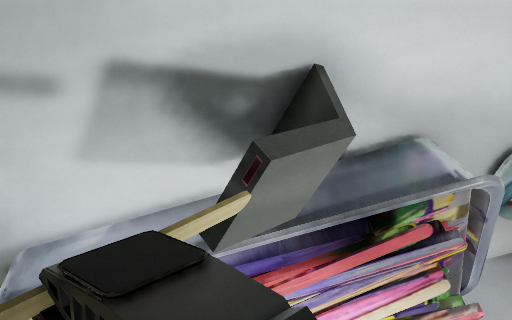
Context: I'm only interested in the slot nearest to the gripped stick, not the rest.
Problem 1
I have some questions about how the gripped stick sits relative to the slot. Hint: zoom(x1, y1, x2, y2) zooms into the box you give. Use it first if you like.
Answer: zoom(110, 80, 310, 280)
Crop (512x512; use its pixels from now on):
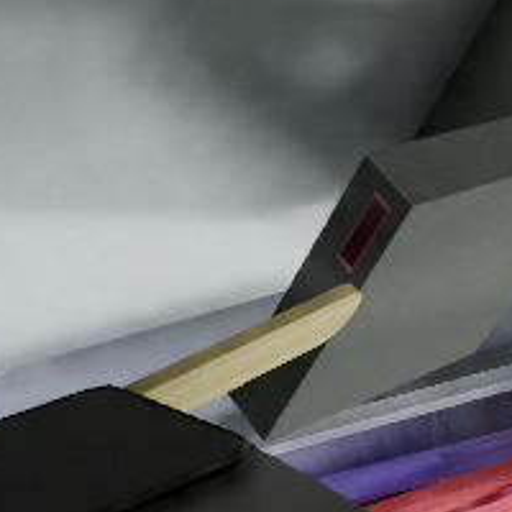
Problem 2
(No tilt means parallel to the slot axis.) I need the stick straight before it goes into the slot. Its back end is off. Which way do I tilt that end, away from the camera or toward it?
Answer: Away from the camera.
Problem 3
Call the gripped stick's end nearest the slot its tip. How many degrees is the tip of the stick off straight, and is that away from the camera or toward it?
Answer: 2°, away from the camera
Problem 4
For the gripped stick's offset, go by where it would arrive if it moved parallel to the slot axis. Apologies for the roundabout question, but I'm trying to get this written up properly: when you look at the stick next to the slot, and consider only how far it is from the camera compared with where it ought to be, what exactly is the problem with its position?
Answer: It's too close to the camera
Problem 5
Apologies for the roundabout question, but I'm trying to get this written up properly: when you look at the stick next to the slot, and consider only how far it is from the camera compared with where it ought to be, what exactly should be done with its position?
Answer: Move it farther from the camera
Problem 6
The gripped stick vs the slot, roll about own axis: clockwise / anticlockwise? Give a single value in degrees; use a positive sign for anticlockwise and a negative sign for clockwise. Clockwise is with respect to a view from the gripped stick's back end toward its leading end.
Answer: -1
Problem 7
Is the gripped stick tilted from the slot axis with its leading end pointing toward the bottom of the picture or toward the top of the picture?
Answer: up
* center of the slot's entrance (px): (362, 233)
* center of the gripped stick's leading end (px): (351, 305)
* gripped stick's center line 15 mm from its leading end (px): (264, 347)
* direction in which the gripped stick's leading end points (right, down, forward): [0.62, -0.26, 0.74]
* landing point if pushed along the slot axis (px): (396, 289)
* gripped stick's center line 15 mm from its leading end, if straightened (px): (258, 339)
